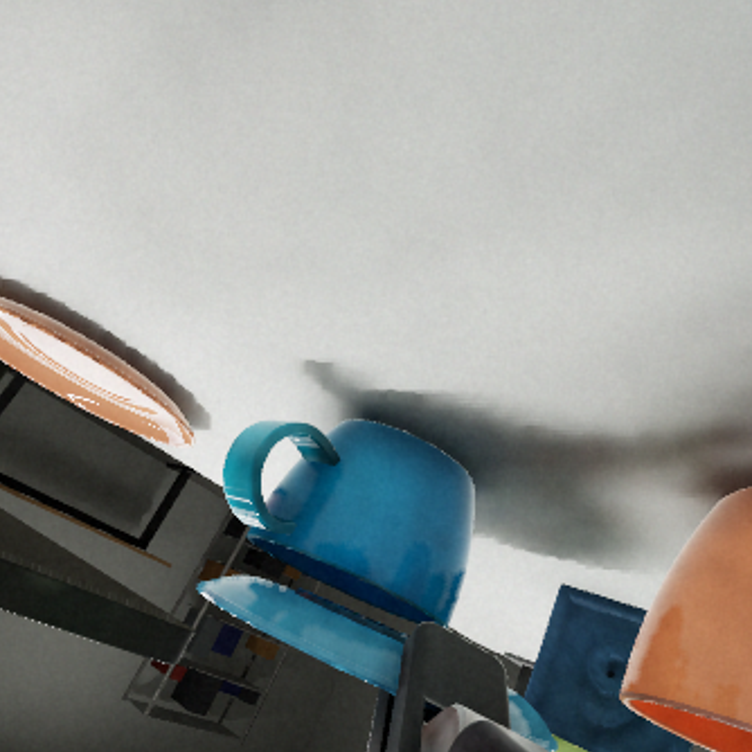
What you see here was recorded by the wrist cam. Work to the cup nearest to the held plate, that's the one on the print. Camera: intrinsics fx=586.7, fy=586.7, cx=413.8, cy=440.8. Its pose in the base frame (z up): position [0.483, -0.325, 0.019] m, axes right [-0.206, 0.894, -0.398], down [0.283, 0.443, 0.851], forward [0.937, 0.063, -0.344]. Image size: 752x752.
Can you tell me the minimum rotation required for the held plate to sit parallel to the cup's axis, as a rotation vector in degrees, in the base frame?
[1, -4, 0]

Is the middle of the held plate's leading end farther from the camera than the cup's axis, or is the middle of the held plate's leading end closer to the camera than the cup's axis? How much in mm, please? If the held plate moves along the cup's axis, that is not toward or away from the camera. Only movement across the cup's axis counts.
Can't tell exactly from this view: probably between 13.0 mm closer and 12.0 mm farther. I'd look again from closer, or from another side.

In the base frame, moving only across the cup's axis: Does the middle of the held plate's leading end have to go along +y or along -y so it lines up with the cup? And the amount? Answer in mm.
-y, 15.1 mm

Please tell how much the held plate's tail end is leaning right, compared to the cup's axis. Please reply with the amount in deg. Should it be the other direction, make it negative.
1

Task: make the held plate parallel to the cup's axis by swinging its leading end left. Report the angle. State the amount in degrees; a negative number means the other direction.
-1

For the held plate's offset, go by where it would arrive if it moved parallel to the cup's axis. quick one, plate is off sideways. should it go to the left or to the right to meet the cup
to the left

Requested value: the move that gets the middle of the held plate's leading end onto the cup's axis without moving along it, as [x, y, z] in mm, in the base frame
[0.0, -15.1, 0.0]

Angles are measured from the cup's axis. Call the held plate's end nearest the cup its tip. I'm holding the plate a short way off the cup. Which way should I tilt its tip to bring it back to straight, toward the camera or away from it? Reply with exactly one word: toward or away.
away

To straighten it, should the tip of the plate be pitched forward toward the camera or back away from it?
The tip should be pitched back away from the camera.

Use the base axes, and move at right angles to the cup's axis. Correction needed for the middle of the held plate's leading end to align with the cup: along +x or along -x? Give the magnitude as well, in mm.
Can't tell exactly from this view: probably between 3.0 mm -x and 19.0 mm +x. I'd look again from closer, or from another side.
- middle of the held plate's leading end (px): (388, 627)
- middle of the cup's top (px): (345, 585)
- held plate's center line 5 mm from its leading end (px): (380, 645)
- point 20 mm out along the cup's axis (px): (311, 658)
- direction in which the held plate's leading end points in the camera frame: [0.39, -0.88, 0.28]
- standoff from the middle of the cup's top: 5.2 mm
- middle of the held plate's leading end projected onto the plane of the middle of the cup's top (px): (396, 608)
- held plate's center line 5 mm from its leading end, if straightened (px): (380, 645)
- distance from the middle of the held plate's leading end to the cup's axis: 15.1 mm
